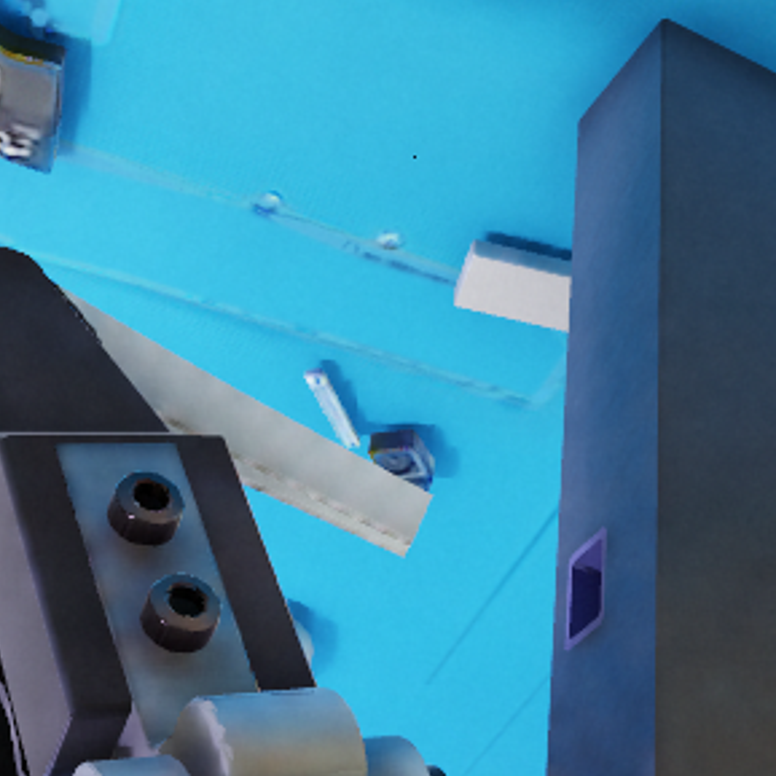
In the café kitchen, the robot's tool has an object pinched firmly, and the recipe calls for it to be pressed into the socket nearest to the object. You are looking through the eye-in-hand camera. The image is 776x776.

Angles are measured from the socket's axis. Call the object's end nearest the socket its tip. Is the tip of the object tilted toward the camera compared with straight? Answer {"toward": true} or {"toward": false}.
{"toward": true}

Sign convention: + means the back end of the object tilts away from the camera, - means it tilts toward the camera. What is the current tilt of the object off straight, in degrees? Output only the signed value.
+17

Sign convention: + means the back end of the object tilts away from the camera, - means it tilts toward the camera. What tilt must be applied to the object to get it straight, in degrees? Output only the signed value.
-17

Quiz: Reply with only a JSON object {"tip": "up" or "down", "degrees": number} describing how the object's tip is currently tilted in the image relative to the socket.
{"tip": "down", "degrees": 6}

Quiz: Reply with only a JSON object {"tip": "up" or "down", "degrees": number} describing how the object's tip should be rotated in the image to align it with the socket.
{"tip": "up", "degrees": 6}
